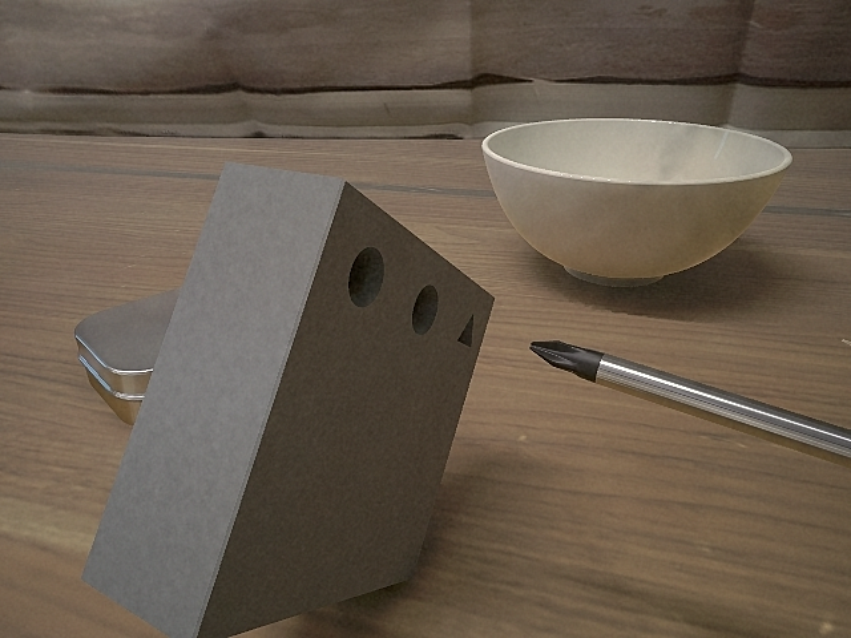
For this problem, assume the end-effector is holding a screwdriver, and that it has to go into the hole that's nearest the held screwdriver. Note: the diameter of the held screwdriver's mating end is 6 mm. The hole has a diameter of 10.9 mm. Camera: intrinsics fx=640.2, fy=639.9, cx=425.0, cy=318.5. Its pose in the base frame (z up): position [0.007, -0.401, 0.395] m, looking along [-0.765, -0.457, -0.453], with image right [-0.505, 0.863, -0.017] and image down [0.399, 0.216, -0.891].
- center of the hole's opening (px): (425, 310)
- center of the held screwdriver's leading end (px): (531, 345)
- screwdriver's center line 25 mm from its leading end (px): (660, 387)
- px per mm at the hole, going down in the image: 4.7
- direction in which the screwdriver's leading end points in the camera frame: [-0.87, -0.29, 0.41]
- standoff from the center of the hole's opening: 24 mm
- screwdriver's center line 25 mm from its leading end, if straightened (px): (662, 378)
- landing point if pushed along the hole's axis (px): (425, 319)

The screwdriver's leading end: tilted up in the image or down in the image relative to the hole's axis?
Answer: up

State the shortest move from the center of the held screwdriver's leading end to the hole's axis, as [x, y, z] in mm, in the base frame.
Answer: [0.1, 0.0, 2.3]

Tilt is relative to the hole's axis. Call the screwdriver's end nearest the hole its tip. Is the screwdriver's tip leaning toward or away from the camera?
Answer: It's leaning toward the camera.

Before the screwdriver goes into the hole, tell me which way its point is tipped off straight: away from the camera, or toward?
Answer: Toward

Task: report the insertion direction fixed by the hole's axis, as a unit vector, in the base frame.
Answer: [0.00, -1.00, 0.00]

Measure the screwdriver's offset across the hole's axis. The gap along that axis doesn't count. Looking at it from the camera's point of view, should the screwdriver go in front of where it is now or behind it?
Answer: front

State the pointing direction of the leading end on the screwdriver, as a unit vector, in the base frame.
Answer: [0.01, -1.00, 0.09]

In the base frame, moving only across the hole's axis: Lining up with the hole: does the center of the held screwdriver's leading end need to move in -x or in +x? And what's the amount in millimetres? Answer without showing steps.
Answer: 0 mm

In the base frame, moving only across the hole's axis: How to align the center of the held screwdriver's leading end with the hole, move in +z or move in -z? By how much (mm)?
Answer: 2 mm +z

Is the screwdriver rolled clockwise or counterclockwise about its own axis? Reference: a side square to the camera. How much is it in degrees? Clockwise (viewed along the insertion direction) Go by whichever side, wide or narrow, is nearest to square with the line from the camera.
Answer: 7° clockwise
